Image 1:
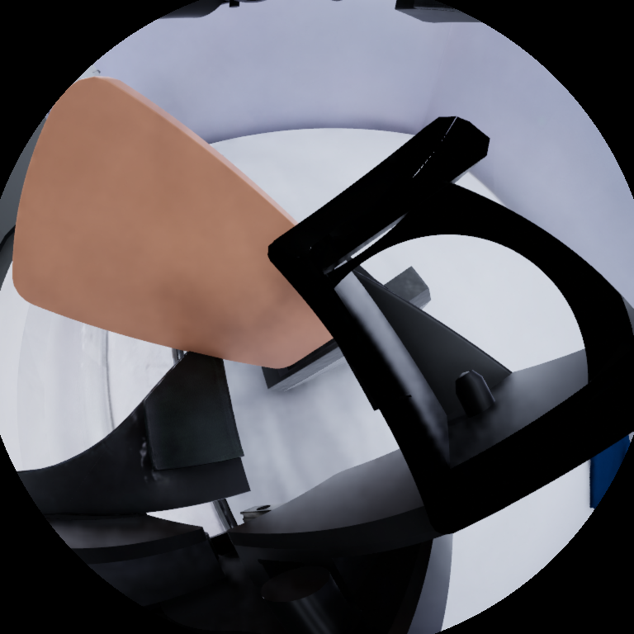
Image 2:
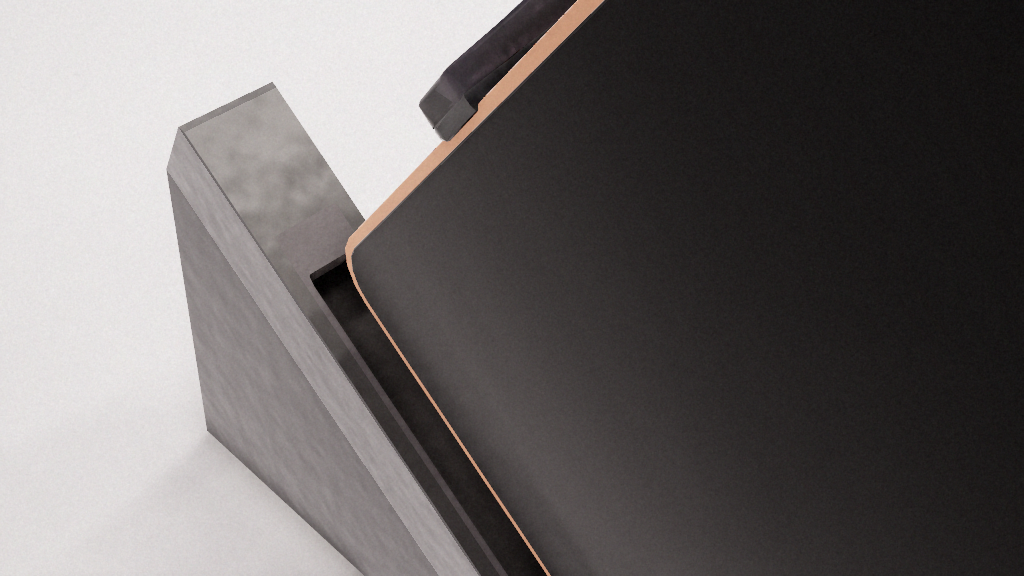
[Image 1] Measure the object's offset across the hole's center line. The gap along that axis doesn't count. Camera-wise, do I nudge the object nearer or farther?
farther
